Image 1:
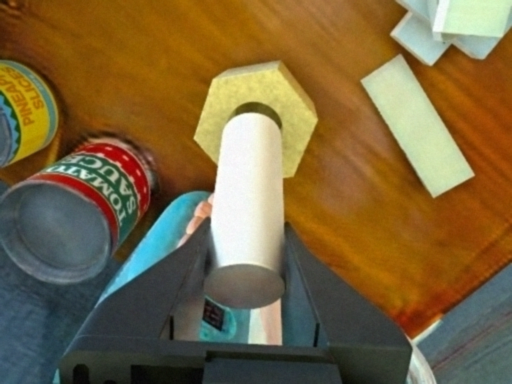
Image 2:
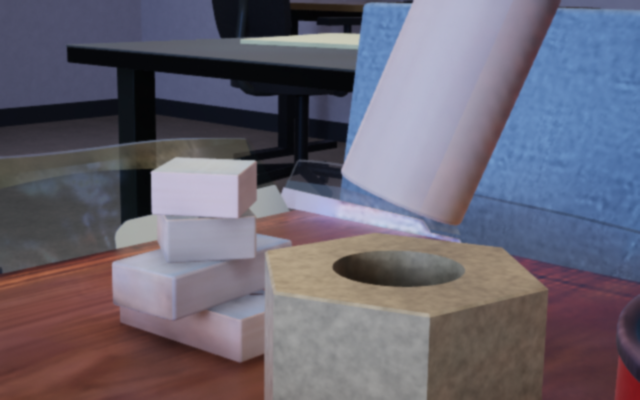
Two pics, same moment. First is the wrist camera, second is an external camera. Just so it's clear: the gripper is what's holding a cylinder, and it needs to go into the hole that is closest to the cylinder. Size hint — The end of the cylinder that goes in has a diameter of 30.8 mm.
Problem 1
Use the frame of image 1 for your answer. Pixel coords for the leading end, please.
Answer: (251, 136)

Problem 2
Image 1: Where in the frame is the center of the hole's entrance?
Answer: (254, 129)

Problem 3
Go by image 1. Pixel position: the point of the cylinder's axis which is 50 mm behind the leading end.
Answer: (250, 206)

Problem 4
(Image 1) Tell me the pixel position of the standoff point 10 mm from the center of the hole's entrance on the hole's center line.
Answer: (252, 134)

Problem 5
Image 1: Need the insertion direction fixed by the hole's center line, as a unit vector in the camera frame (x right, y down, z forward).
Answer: [0.08, -0.37, 0.92]

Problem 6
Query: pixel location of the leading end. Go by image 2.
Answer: (399, 199)

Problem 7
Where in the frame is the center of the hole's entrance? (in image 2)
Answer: (398, 267)

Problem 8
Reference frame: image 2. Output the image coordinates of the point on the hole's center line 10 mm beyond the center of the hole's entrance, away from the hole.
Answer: (399, 226)

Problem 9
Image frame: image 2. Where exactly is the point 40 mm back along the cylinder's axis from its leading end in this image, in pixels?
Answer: (471, 38)

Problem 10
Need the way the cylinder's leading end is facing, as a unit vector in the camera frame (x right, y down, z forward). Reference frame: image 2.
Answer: [-0.39, 0.91, 0.14]

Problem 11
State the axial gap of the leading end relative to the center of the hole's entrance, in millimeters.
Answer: 16.4 mm

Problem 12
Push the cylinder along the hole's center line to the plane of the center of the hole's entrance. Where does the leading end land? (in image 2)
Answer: (397, 267)

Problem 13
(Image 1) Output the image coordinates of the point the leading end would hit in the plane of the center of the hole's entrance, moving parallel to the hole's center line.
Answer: (254, 129)

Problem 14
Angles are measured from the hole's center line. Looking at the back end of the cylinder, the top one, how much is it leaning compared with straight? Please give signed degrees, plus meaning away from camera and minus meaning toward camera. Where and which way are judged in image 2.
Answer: +5°

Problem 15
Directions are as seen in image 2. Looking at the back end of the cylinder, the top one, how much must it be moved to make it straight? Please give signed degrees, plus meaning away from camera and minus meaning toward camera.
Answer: -5°

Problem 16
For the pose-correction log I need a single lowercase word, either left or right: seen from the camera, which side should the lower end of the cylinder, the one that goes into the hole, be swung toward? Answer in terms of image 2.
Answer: right

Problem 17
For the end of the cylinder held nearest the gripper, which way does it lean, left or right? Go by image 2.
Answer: right
